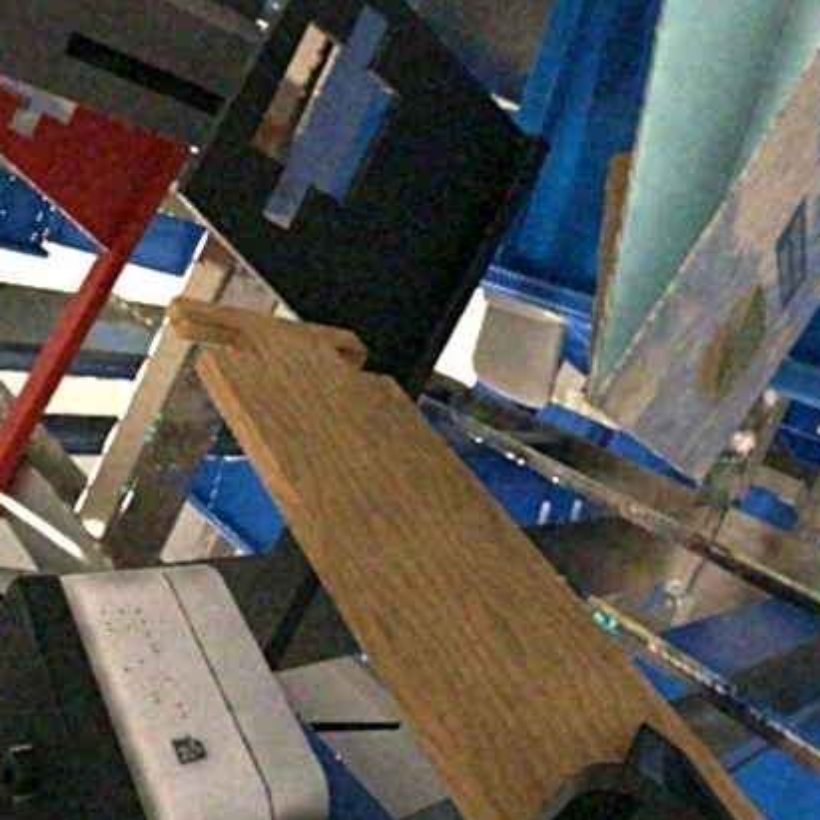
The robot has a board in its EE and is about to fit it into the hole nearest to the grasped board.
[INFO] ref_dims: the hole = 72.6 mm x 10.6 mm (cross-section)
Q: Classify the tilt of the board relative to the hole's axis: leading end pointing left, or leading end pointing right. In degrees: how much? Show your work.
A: Leading end at (265,322)
50 mm back along its center line: (339,423)
If it were straight, that would be at (320,435)
The difference has a component of 21.7 px right
At about 3.63 px/mm, that's 21.7 / 3.63 = 6.0 mm
Its rear end leans asin(6.0 / 50) = 7° that way, so its leading end points left
Final answer: 7 degrees left
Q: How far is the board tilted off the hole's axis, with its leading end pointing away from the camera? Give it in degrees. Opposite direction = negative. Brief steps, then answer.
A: If it were straight, the board would be seen about 44° from end-on
It's seen about 44° from end-on
Its rear end leans 44 - 44 = 0°
Final answer: 0
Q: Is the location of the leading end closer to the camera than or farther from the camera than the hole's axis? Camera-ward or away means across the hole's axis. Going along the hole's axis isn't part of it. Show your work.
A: Leading end at (265,322), hole at (150,77)
Gap along the axis ≈ 165.5 mm
Pushed straight in, it lands at (151,92)
Its miss has a component of 14.4 px farther from the camera
Scale that way ≈ 2.18 px/mm
Offset = 14.4 / 2.18 = 6.6 mm
Final answer: Farther
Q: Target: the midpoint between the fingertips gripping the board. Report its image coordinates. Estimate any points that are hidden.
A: (656,759)
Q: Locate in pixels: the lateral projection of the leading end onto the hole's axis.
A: (265,305)
